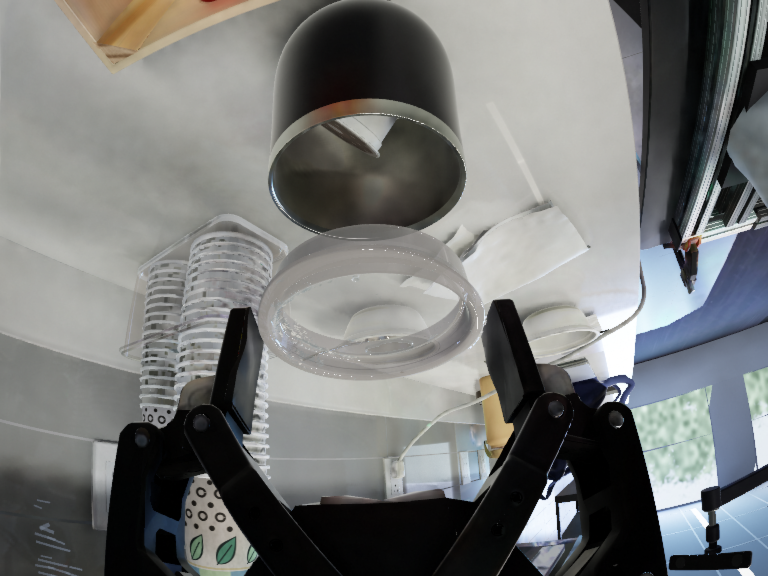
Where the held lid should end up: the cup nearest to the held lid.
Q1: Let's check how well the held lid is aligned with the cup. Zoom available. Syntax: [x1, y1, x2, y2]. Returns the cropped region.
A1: [160, 20, 600, 460]
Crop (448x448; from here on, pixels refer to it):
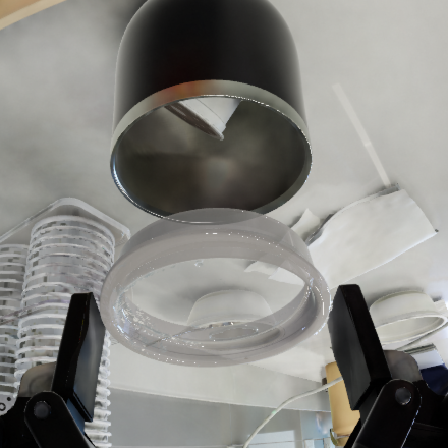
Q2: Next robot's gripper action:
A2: Tilt the held lid's back end 12° away from the camera, pivoting on its leading end. Move the held lid 1.18 cm towards the camera. Then slide it straight in.
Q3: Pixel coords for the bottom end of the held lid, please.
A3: [215, 279]
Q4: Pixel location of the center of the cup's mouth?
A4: [211, 172]
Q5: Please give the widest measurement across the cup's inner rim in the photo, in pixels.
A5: 193 px
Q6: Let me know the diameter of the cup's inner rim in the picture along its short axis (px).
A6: 124 px
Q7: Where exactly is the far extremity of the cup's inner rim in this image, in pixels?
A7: [213, 223]
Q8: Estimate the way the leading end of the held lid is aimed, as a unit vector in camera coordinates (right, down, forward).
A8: [-0.06, -0.79, 0.61]
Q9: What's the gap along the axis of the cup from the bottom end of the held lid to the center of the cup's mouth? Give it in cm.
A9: 4.00 cm
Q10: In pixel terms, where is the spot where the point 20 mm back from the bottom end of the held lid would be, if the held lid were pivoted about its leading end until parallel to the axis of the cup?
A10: [217, 332]
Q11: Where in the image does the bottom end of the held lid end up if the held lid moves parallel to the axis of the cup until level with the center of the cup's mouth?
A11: [211, 190]
